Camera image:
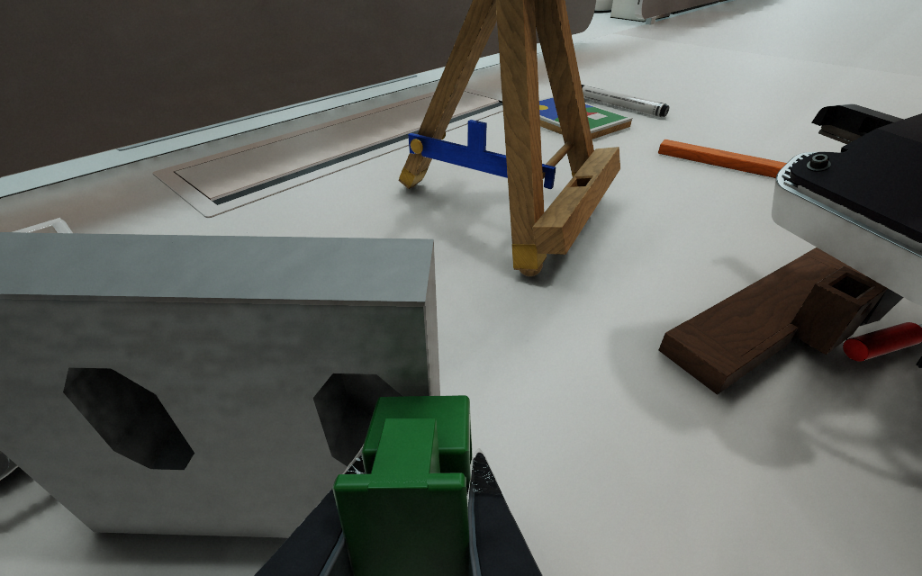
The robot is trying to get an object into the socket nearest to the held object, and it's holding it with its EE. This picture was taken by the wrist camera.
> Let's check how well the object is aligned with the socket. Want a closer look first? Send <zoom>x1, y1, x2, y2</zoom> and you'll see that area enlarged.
<zoom>300, 206, 670, 576</zoom>
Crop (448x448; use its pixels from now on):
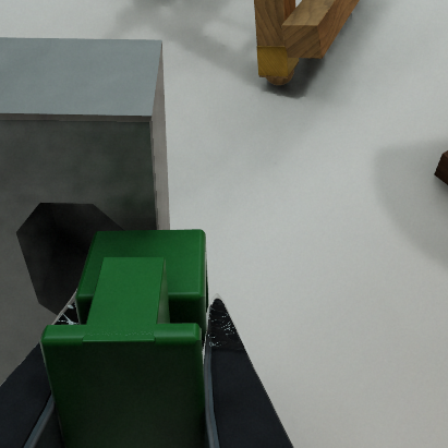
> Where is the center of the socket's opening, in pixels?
[81, 271]
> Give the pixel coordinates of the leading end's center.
[154, 280]
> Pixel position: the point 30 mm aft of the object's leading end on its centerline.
[136, 420]
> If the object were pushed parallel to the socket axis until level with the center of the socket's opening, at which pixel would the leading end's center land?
[156, 258]
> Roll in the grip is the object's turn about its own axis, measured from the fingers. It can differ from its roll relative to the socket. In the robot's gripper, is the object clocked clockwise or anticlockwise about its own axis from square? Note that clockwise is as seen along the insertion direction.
anticlockwise
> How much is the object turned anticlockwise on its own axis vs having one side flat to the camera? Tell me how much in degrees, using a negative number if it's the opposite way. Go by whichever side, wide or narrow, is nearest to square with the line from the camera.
10.1
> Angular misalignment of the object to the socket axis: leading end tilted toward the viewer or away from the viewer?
away
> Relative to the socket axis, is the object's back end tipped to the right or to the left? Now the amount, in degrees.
left, 2.5°
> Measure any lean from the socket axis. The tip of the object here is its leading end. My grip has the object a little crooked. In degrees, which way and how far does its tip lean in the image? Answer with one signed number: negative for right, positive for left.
-2.5°
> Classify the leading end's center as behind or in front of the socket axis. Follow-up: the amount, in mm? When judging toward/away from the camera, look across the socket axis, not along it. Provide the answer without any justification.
in front, 8.4 mm
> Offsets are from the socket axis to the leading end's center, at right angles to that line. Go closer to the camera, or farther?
Farther.
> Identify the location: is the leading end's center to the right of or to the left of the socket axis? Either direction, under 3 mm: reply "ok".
right
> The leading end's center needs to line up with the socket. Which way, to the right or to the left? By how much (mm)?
left, 15.7 mm
